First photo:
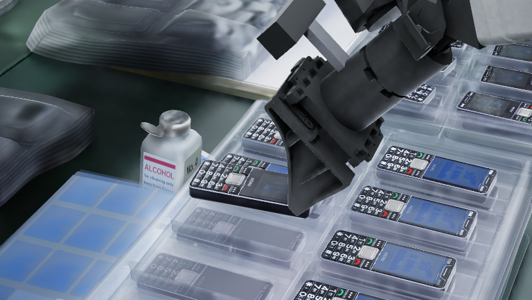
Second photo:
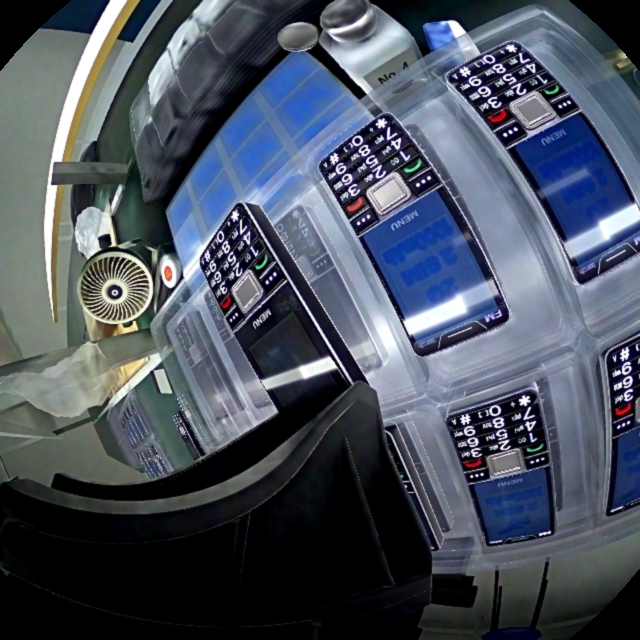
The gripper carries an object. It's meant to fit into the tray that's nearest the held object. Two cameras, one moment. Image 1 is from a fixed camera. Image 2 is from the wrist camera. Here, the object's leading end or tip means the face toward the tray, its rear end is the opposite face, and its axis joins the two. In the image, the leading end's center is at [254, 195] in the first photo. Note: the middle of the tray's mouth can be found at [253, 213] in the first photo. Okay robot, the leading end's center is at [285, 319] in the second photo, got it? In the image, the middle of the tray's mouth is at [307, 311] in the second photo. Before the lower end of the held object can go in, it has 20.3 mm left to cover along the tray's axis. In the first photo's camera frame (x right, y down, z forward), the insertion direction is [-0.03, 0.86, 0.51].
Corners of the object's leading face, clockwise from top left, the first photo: [204, 171], [319, 192], [307, 220], [188, 198]
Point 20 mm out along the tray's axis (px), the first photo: [253, 196]
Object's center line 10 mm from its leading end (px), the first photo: [254, 186]
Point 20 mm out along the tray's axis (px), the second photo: [284, 319]
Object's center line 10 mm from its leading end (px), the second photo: [271, 323]
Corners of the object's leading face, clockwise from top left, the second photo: [260, 202], [382, 401], [312, 428], [217, 259]
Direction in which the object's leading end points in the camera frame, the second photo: [0.54, -0.22, 0.81]
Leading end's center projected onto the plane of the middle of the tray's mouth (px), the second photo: [308, 312]
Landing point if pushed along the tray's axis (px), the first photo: [253, 213]

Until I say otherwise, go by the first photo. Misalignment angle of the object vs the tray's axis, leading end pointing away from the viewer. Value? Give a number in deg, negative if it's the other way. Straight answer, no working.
0.7

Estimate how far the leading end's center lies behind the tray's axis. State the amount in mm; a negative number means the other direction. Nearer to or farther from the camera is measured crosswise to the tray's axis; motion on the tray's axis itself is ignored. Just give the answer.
0

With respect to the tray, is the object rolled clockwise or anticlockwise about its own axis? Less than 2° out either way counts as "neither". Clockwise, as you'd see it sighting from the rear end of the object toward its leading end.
Anticlockwise

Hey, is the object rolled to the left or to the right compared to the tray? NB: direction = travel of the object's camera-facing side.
Right
